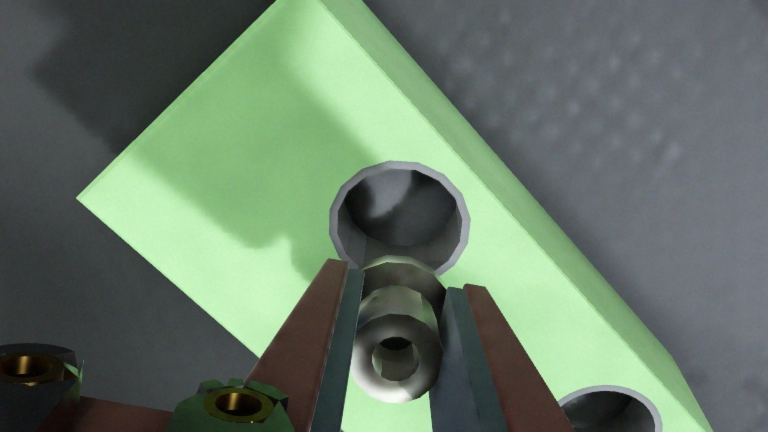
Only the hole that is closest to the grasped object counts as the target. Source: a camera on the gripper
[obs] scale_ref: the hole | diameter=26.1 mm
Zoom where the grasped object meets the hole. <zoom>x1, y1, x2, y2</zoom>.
<zoom>180, 22, 590, 432</zoom>
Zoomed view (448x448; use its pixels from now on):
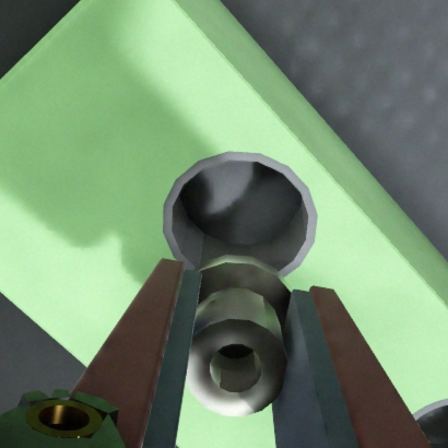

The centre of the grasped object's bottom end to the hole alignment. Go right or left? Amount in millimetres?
0 mm

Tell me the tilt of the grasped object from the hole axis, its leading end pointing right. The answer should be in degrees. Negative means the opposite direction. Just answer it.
-1

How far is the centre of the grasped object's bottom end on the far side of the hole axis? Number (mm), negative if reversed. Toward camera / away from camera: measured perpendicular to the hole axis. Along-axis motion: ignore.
14

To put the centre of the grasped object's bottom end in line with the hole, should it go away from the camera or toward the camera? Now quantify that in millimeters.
Toward, 14 mm

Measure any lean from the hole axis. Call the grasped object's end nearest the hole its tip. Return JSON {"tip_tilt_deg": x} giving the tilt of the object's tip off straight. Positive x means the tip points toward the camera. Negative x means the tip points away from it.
{"tip_tilt_deg": -16}

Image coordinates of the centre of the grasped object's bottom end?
(234, 316)

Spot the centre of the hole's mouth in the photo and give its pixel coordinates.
(239, 223)

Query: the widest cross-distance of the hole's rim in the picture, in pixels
137 px

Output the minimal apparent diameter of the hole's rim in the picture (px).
121 px

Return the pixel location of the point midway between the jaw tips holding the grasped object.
(236, 337)

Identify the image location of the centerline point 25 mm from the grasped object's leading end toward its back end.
(234, 363)

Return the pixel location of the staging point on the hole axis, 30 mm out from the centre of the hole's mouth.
(235, 307)

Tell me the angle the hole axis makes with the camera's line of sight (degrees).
26 deg

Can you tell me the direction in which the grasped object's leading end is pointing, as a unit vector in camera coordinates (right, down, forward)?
[0.02, -0.16, 0.99]

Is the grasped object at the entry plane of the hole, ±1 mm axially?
No

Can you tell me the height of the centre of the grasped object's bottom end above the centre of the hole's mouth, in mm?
11 mm

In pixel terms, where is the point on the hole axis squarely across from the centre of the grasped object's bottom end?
(238, 249)

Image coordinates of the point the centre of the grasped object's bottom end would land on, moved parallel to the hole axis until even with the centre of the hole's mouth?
(236, 287)

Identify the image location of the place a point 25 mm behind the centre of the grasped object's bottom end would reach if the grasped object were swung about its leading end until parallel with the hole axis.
(230, 402)
